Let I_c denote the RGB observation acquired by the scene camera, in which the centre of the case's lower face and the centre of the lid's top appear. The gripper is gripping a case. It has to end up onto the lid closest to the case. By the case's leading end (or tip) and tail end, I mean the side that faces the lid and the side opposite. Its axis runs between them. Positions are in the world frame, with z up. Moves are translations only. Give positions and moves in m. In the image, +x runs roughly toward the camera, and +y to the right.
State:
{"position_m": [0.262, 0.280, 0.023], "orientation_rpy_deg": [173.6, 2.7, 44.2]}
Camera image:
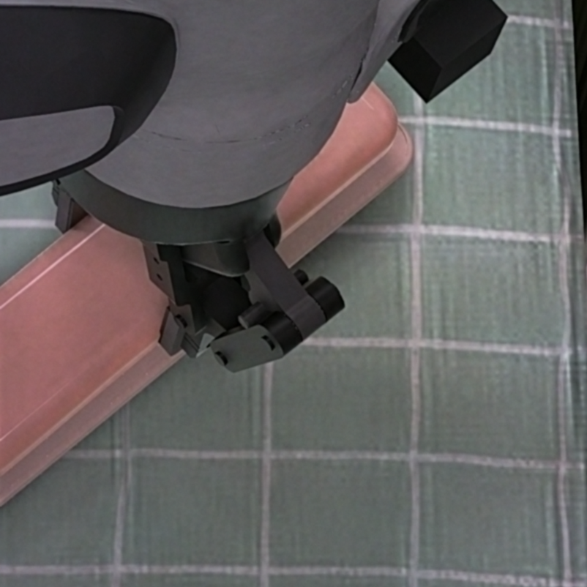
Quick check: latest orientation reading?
[173.6, 2.7, 44.2]
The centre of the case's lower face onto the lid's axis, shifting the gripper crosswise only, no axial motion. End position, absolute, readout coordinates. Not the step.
[0.263, 0.285, 0.023]
